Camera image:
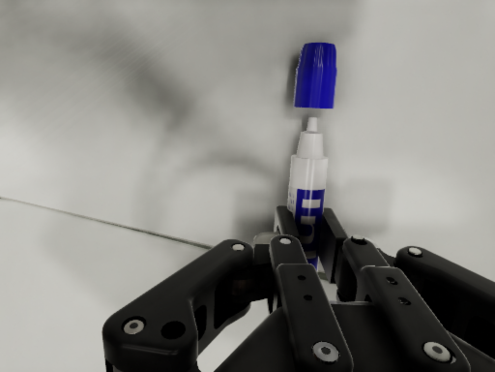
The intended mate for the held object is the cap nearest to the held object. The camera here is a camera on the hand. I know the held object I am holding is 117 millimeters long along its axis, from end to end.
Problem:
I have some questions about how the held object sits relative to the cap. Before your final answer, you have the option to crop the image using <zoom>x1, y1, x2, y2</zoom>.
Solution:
<zoom>270, 90, 380, 200</zoom>
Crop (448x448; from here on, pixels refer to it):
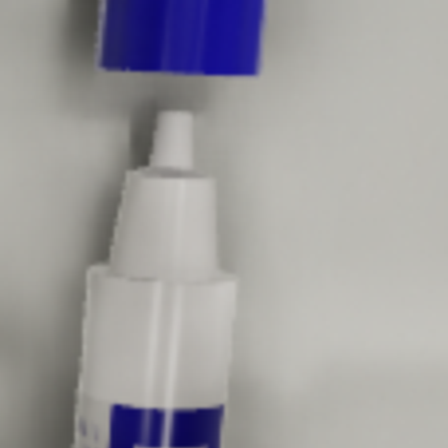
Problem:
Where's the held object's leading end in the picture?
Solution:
(175, 112)
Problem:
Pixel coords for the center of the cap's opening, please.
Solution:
(176, 73)
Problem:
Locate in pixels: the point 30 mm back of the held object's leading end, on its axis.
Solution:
(153, 369)
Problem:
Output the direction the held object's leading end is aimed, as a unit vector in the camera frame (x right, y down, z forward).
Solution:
[0.04, -0.97, -0.22]
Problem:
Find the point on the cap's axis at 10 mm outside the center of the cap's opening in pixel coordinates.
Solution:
(168, 163)
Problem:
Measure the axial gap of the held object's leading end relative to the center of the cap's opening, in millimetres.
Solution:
4 mm
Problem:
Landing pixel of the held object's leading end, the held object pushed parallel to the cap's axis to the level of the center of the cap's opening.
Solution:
(179, 73)
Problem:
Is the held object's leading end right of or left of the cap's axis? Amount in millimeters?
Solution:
0 mm
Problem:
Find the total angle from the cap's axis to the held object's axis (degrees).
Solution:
0.9°
